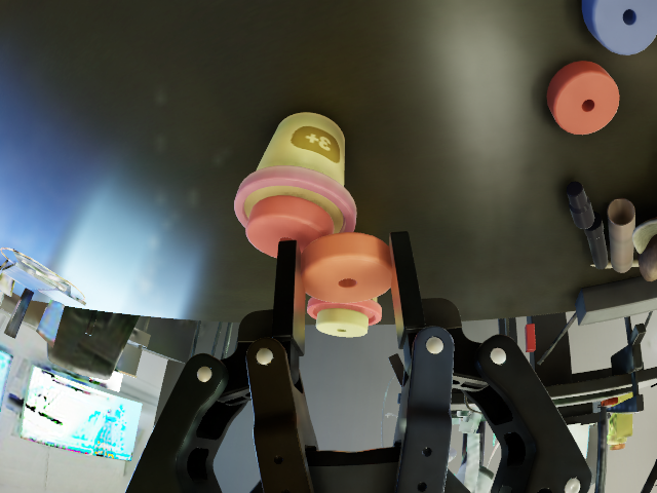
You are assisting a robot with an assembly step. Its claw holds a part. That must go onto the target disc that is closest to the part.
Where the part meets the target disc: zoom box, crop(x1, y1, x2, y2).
crop(140, 90, 520, 470)
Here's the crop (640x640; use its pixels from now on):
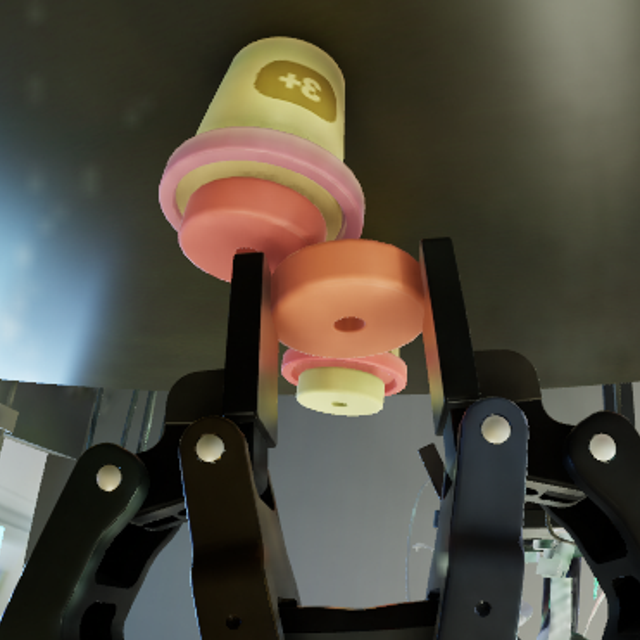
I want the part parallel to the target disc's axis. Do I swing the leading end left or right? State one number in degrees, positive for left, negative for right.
-7
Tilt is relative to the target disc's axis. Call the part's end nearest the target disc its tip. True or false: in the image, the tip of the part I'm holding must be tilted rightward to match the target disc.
True
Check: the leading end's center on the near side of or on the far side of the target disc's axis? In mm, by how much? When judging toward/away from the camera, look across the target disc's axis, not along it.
Near side, 5.0 mm
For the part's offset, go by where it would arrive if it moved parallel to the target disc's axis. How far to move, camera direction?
5.0 mm away from the camera.
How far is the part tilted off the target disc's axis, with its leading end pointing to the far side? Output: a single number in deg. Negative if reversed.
+6
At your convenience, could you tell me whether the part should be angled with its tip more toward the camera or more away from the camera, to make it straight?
Toward
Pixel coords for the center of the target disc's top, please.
[248, 255]
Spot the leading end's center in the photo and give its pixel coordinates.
[347, 284]
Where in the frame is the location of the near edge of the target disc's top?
[248, 214]
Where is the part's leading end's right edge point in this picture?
[422, 288]
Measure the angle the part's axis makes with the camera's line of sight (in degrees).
57°
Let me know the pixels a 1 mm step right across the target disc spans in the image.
4.0
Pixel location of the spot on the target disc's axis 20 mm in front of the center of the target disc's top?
[232, 329]
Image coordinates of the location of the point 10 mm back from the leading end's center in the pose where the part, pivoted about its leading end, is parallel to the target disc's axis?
[342, 323]
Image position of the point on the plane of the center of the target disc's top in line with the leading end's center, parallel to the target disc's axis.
[349, 262]
